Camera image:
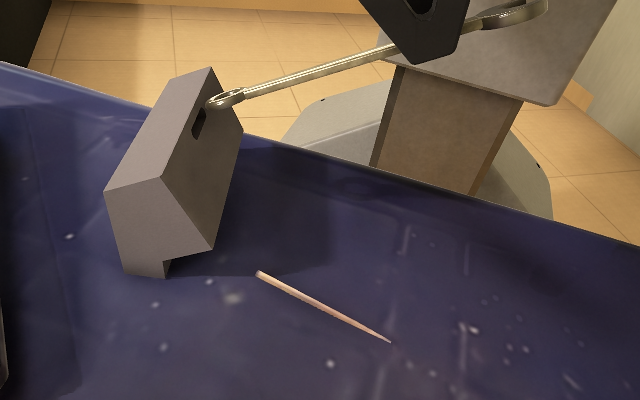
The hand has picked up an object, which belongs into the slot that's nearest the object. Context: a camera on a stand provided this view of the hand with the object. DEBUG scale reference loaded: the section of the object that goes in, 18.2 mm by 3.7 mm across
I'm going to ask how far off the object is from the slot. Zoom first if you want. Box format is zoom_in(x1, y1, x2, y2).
zoom_in(160, 0, 370, 210)
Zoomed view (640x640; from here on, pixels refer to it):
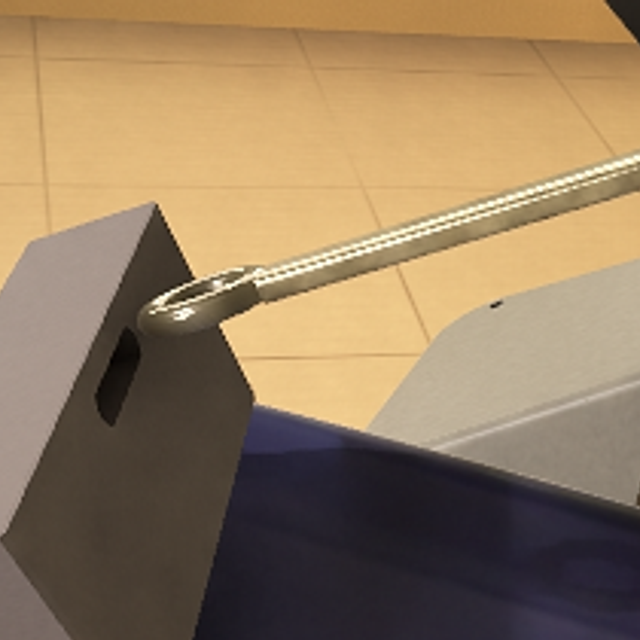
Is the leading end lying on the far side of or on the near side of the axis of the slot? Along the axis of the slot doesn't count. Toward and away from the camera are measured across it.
far side
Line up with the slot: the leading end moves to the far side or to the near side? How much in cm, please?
near side, 0.73 cm
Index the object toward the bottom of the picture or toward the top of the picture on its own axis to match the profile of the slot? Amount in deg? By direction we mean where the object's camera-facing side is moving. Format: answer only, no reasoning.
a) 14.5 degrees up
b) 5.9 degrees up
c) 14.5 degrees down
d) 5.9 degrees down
c
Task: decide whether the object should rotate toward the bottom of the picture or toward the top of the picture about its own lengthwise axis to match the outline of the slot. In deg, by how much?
down, 14.5 degrees
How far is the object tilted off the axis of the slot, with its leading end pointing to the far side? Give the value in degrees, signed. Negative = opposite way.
1.1
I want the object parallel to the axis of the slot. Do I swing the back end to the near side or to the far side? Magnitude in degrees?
far side, 1.1 degrees
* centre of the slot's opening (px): (119, 375)
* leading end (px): (143, 320)
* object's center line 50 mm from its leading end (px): (513, 206)
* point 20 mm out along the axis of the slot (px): (266, 331)
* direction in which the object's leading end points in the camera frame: [-0.95, 0.22, 0.23]
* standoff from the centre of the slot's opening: 0.23 cm
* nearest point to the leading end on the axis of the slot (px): (135, 370)
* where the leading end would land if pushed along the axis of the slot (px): (127, 325)
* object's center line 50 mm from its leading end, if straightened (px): (514, 207)
